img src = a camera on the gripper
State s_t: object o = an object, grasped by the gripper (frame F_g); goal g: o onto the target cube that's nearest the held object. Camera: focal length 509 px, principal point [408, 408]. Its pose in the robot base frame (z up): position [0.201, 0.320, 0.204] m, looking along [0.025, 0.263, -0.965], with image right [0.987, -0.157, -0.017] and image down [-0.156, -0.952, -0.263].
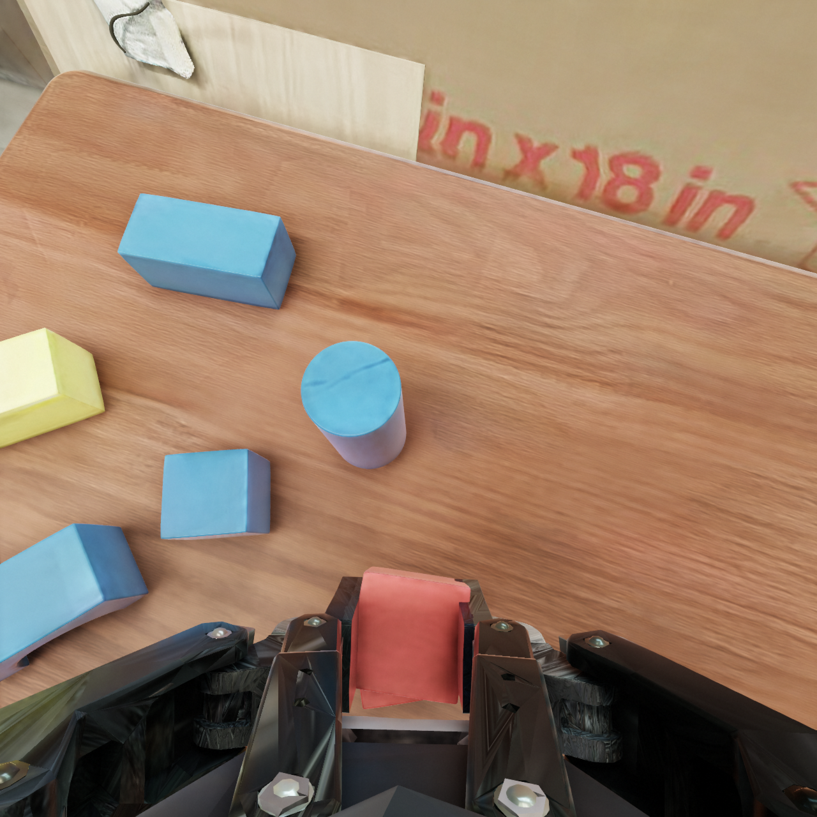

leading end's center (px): [409, 619]
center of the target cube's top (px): [401, 651]
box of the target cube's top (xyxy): [349, 593, 455, 711]
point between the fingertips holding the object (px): [409, 610]
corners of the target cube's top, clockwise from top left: [349, 608], [438, 593], [455, 695], [362, 711]
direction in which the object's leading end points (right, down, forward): [0.01, 0.24, 0.97]
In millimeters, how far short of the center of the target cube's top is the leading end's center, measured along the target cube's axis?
Unclear from nearly end-on: about 0 to 11 mm. A side view would settle it.
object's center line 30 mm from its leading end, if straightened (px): [407, 634]
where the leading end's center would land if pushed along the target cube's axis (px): [409, 618]
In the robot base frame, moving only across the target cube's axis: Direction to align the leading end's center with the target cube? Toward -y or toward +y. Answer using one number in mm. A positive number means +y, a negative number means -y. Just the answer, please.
-9.0
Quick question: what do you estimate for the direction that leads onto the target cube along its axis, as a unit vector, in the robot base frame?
[0.00, 0.00, -1.00]
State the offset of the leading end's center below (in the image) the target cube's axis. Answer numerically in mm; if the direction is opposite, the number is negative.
-9.5
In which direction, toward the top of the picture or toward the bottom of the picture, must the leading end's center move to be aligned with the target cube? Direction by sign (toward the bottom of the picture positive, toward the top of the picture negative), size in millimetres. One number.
9.5
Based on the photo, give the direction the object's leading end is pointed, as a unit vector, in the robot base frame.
[-0.01, 0.03, -1.00]
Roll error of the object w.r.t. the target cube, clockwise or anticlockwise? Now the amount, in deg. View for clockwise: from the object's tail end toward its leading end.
clockwise, 18°
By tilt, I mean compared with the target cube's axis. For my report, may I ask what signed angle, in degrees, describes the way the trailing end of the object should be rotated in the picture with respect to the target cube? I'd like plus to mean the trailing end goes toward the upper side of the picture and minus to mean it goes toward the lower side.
+2°
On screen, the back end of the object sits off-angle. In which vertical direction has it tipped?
Down
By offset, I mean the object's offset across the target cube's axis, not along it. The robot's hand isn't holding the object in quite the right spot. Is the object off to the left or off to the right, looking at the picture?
It's off to the right.
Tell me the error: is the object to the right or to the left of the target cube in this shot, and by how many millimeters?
To the right, 2.6 millimeters
